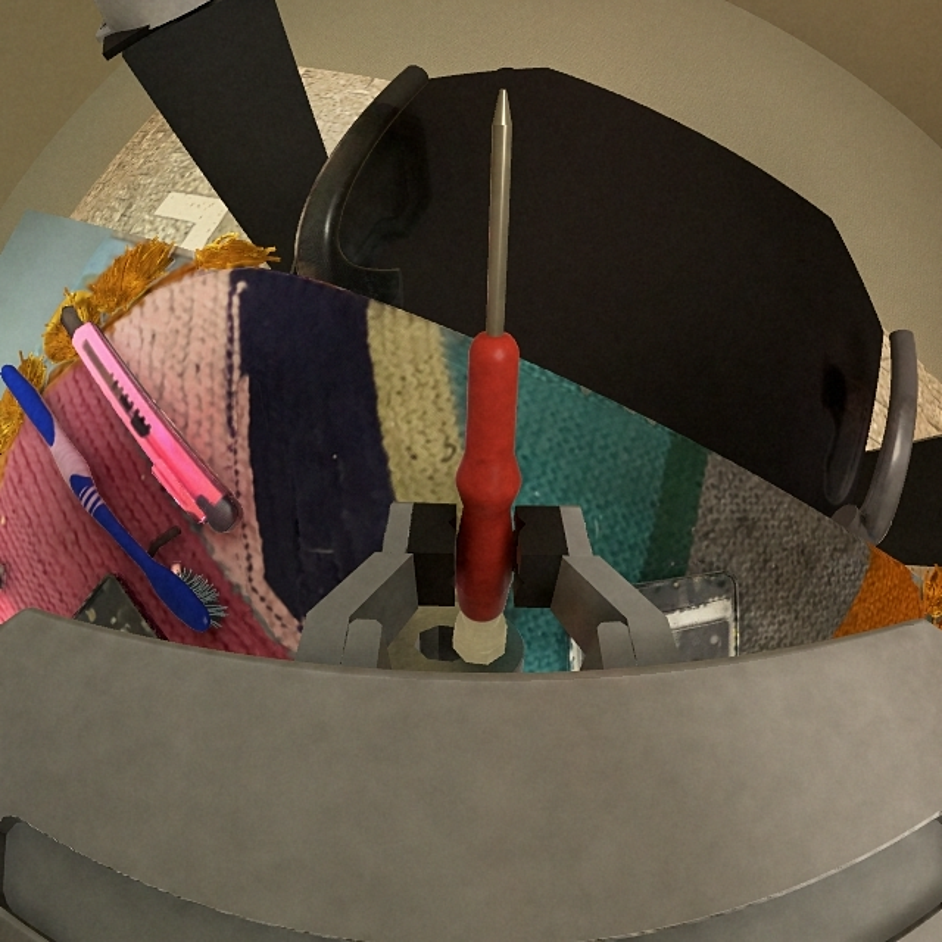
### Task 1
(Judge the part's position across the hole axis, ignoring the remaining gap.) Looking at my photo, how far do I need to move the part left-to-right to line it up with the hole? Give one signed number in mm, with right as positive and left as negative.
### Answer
-10 mm
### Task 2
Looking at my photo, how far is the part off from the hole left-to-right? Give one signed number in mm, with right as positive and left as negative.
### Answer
+10 mm
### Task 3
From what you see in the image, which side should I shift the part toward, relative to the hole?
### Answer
The left
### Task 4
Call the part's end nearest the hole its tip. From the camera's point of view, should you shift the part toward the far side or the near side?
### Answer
The far side
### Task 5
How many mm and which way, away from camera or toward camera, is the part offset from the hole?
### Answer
6 mm toward the camera.
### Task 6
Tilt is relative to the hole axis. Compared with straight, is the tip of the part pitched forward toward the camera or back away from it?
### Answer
The tip is pitched back away from the camera.
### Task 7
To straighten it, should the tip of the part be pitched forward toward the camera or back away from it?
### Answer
The tip should be pitched forward toward the camera.
